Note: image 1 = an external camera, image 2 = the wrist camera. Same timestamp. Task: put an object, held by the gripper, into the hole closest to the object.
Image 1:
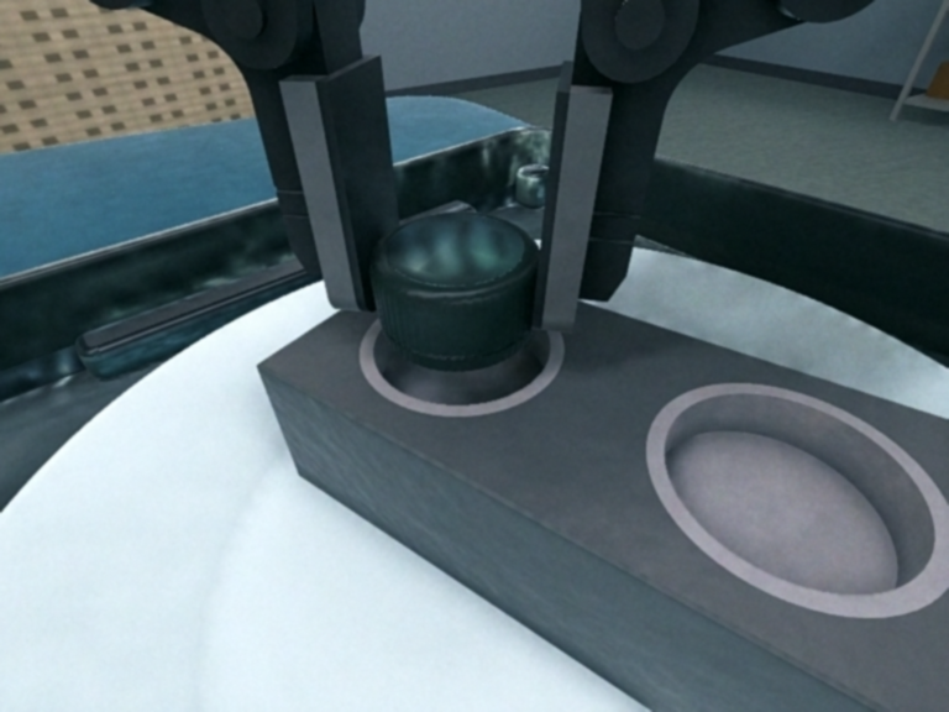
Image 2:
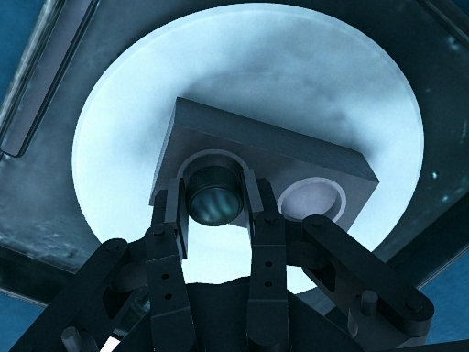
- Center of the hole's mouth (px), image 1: (461, 342)
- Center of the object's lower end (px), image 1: (458, 320)
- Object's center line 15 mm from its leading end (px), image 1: (455, 250)
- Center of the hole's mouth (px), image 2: (214, 181)
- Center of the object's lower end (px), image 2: (213, 187)
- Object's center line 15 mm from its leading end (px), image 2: (214, 206)
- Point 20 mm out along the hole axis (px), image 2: (215, 204)
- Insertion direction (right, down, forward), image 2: [-0.06, -0.55, 0.83]
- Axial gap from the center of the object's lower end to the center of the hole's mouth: 5 mm
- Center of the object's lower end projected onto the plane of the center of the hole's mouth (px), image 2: (213, 181)
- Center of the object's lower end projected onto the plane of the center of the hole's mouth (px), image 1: (459, 342)
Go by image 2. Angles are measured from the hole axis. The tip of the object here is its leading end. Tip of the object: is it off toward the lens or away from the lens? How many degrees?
Toward the lens, 3.0°
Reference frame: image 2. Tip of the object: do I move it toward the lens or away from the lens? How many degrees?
Away from the lens, 3.0°
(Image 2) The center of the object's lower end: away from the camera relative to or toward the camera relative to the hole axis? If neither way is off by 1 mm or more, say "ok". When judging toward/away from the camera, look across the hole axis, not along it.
ok
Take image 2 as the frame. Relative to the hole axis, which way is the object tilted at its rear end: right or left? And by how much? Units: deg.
Right, 1.2°
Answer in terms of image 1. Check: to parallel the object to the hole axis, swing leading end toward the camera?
Yes
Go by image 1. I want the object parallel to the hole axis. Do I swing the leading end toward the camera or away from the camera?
Toward
